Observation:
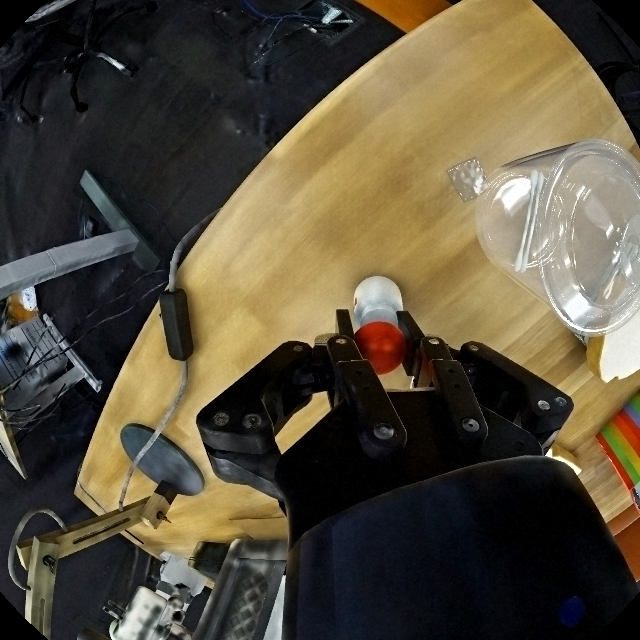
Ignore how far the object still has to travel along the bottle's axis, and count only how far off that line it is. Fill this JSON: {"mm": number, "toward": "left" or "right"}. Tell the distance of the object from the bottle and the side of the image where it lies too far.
{"mm": 1.6, "toward": "left"}

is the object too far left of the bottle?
yes

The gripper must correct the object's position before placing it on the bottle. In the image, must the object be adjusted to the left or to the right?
To the right

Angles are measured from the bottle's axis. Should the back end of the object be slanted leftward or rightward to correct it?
It should be slanted leftward.

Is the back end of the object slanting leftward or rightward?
It slants rightward.

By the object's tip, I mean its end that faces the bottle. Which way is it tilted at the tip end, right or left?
left

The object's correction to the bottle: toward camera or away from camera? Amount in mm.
Toward camera, 4.9 mm.

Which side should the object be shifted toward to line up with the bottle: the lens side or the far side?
the lens side
